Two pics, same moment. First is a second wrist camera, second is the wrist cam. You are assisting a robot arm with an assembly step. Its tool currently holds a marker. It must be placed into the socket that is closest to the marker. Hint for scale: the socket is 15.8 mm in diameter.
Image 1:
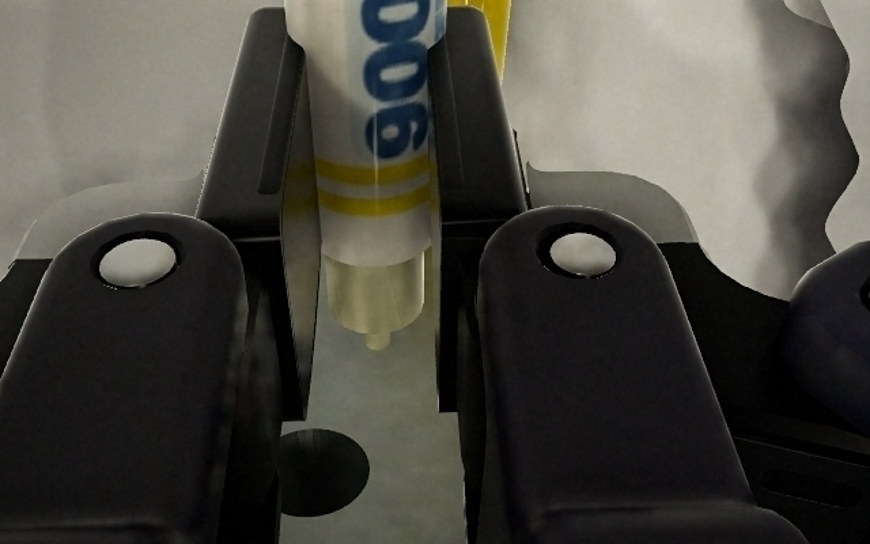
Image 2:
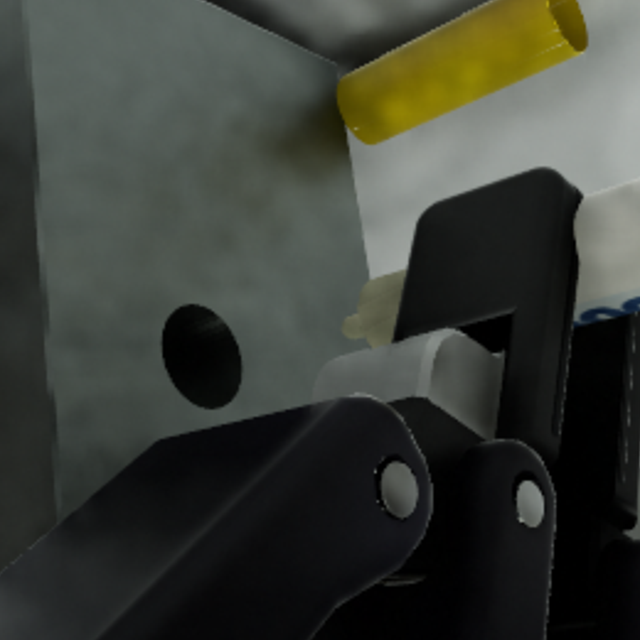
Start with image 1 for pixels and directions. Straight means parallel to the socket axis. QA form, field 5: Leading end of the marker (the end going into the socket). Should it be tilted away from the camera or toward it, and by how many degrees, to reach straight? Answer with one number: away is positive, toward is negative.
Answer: -5°

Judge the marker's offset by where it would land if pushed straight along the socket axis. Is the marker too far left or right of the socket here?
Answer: right

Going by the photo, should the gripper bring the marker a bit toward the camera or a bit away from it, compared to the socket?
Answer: A bit toward the camera, 2.9 mm.

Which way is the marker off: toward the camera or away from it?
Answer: Away from the camera, 2.9 mm.

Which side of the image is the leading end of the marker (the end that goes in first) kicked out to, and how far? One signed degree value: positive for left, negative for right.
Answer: -2°
